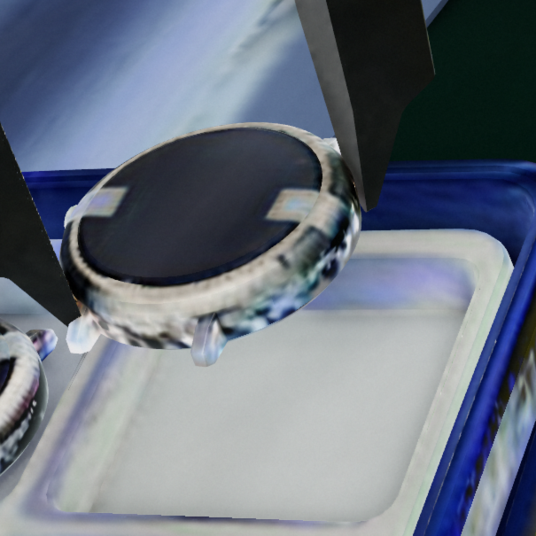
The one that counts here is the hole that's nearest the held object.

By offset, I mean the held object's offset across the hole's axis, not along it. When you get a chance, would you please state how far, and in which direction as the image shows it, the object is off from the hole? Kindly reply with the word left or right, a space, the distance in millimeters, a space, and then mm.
right 0.8 mm
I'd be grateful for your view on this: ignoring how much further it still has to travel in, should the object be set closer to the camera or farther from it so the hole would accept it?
farther
